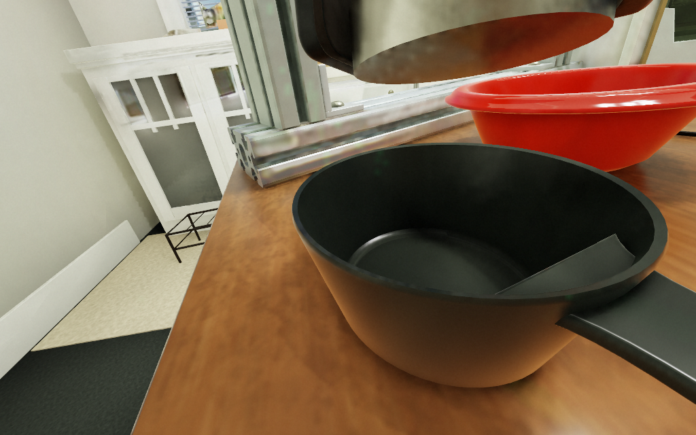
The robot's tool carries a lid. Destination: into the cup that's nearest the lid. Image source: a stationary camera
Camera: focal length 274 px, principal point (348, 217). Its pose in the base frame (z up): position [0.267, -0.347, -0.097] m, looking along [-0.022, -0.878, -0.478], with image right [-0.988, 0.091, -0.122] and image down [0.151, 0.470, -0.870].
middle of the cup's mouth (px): (436, 183)
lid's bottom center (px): (462, 61)
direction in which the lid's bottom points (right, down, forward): [0.10, 0.95, 0.28]
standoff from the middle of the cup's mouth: 30 mm
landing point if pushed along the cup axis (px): (452, 214)
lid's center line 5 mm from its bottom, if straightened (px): (464, 26)

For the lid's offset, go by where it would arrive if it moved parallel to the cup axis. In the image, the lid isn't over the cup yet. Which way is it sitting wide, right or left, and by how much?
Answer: Right, 4 mm

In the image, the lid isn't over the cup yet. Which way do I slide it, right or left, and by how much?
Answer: Left, 4 mm

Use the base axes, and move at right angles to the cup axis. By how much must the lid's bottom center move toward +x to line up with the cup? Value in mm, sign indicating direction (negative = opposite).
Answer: -3

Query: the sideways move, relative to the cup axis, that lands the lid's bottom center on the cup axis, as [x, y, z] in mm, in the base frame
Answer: [-3.2, -17.4, 0.0]

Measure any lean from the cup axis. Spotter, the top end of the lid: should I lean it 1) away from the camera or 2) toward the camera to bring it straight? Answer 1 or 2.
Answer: 2

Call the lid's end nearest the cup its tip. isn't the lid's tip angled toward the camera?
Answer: yes

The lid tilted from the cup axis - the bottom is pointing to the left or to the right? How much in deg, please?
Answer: right, 2.5 degrees

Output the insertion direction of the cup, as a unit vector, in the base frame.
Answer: [0.00, 0.00, -1.00]

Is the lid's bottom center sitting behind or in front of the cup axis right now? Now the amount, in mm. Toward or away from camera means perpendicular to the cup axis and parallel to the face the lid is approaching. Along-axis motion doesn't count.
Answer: in front, 17 mm

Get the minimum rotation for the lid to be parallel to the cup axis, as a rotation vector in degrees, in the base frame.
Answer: [-12, 3, 0]

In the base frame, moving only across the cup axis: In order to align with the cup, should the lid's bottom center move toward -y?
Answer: yes
